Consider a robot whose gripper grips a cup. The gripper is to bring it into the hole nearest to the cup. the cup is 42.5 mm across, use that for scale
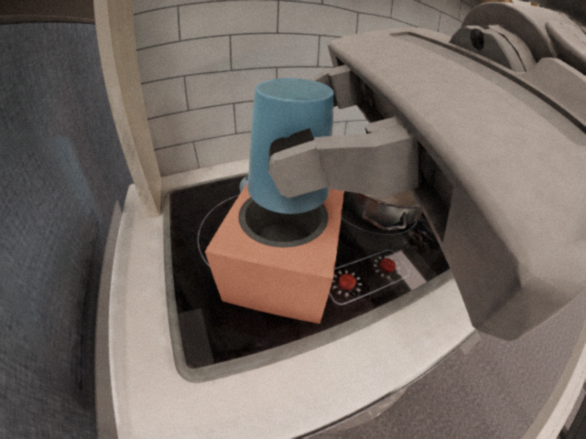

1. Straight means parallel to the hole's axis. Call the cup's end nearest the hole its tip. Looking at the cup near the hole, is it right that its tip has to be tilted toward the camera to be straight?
Yes
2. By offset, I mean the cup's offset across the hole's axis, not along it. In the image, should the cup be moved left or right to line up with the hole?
Left
